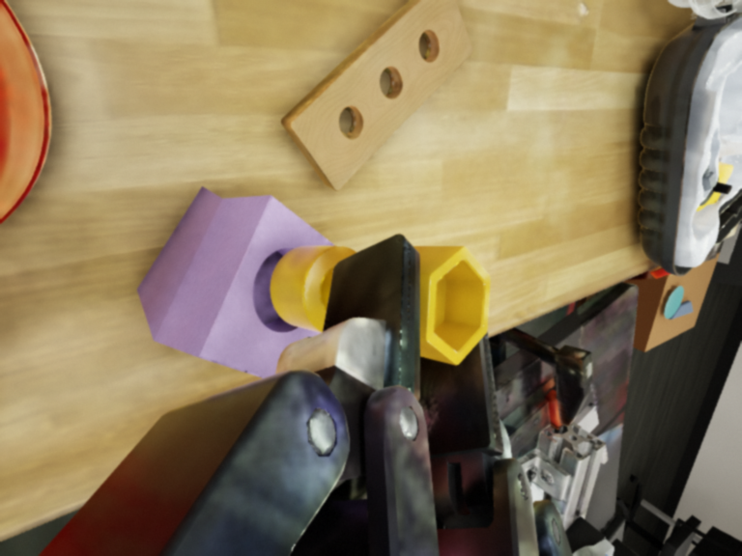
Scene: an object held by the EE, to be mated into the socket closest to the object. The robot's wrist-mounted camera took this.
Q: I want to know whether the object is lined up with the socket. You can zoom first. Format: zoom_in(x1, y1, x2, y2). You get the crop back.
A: zoom_in(200, 80, 600, 480)
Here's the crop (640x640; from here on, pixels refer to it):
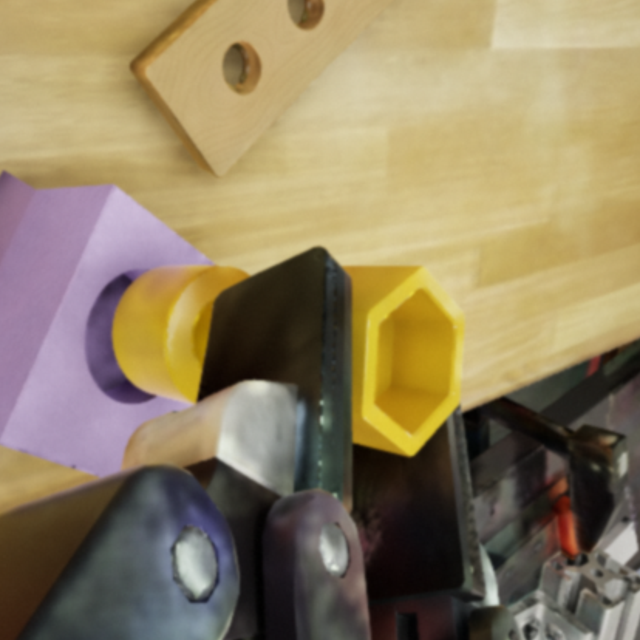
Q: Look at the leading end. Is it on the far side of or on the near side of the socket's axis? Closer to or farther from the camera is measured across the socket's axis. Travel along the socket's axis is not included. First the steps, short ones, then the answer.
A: Leading end at (168, 330), socket at (141, 336)
Gap along the axis ≈ 6.4 mm
Pushed straight in, it lands at (149, 327)
Its miss has a component of 7.2 px to the far side
Scale that way ≈ 3.37 px/mm
Offset = 7.2 / 3.37 = 2.1 mm
=> far side
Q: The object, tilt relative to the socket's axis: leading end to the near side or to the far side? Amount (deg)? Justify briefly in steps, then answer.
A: Leading end at (168, 330)
50 mm back along its center line: (337, 353)
If it were straight, that would be at (365, 356)
The difference has a component of 24.4 px to the near side
At about 3.01 px/mm, that's 24.4 / 3.01 = 8.1 mm
Its tail end leans asin(8.1 / 50) = 9° that way, so its leading end points to the far side
=> 9° to the far side
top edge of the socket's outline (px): (151, 269)
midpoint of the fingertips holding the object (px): (341, 338)
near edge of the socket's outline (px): (84, 329)
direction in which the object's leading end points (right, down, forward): [-0.68, -0.06, 0.73]
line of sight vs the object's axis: 34°
